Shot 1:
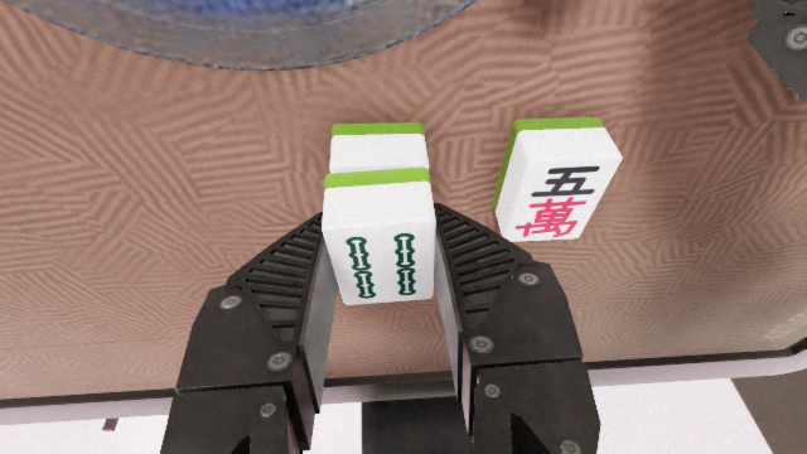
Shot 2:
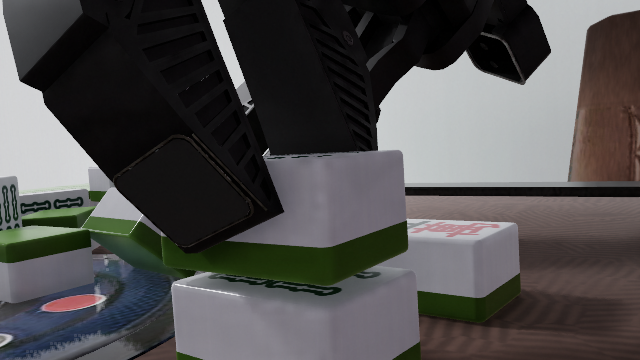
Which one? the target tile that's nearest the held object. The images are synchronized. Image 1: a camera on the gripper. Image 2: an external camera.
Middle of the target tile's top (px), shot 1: (380, 211)
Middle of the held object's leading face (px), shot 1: (381, 215)
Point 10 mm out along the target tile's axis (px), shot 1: (381, 231)
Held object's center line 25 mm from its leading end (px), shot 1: (384, 269)
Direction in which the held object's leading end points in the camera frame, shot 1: [-0.07, -0.77, 0.63]
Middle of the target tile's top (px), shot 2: (291, 275)
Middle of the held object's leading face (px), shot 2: (286, 259)
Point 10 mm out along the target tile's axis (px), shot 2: (288, 233)
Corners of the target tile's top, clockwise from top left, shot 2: (166, 281), (268, 252), (420, 268), (327, 309)
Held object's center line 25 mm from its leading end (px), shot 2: (279, 156)
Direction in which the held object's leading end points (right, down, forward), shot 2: [0.06, 1.00, 0.07]
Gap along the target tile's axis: 3.5 mm
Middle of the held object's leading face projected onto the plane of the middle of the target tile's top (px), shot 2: (287, 274)
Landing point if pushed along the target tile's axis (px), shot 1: (381, 208)
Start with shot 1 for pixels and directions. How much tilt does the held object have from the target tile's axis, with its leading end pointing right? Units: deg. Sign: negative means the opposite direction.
0
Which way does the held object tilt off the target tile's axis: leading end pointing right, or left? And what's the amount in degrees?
0°
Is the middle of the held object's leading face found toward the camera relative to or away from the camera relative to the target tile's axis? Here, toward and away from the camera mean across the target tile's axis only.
Toward
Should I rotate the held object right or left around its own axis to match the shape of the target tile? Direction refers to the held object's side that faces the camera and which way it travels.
Right
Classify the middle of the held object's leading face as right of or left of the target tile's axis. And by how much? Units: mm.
Right, 0.5 mm
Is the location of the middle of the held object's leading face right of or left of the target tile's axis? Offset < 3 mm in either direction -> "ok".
ok
